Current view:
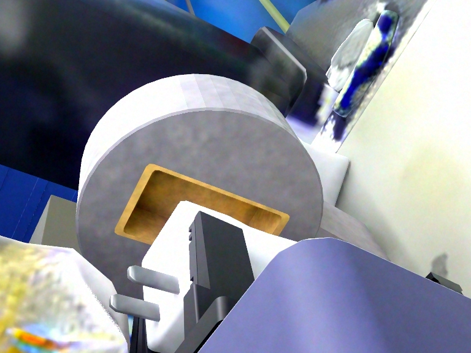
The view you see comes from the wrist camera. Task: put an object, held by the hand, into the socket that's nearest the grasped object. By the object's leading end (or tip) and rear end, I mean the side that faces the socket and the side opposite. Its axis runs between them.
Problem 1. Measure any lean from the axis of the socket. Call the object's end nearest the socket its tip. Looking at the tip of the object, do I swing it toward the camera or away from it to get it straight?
Away
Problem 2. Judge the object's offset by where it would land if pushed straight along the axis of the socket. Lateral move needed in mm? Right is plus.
-8.4 mm
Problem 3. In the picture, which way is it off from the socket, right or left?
right
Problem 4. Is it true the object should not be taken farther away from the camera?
No
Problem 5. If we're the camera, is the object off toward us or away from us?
toward us
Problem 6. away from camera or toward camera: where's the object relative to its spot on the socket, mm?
toward camera, 9.3 mm
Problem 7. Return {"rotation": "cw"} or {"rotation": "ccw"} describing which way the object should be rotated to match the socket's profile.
{"rotation": "ccw"}
